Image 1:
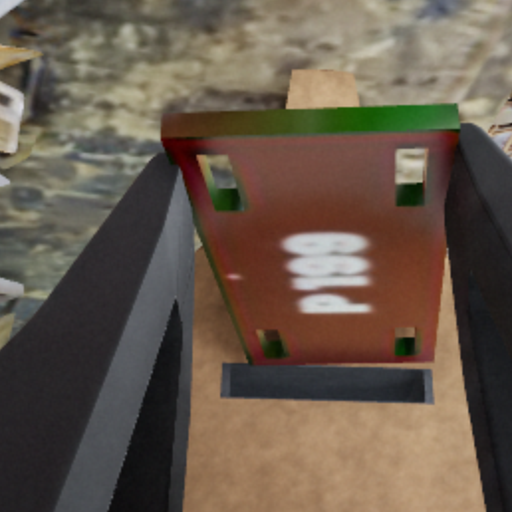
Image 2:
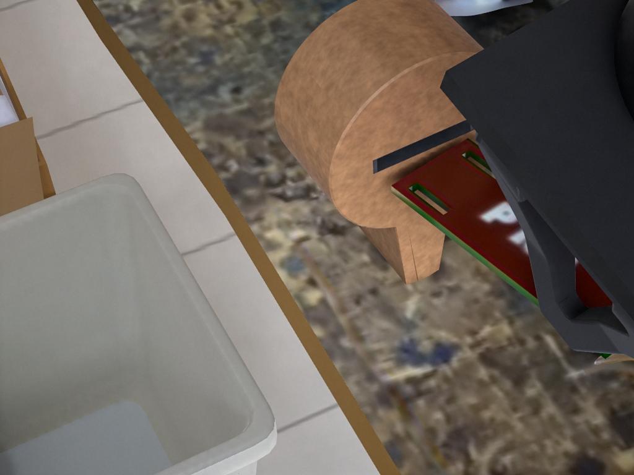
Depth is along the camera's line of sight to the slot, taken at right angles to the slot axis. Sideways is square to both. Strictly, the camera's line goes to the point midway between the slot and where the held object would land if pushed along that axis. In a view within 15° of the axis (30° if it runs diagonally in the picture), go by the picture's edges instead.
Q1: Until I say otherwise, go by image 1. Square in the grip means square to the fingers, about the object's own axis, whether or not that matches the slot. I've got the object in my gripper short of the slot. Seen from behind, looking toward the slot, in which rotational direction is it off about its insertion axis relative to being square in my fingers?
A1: Clockwise
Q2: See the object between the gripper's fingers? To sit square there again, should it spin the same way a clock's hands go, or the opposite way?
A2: It should spin the opposite way to a clock's hands, by 1.8°.
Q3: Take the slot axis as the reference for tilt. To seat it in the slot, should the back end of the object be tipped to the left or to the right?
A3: right
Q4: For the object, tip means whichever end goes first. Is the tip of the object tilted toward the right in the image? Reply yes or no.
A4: yes
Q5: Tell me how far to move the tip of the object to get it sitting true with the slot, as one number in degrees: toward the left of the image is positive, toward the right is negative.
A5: 7.5°
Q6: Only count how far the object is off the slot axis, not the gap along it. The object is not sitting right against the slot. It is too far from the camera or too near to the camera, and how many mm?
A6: Too far from the camera, by 2.9 mm.
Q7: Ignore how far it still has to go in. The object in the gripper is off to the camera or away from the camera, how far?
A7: Away from the camera, 2.9 mm.
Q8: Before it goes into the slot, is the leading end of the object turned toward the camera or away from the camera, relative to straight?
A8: away
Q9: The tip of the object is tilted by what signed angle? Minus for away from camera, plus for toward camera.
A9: -5.9°
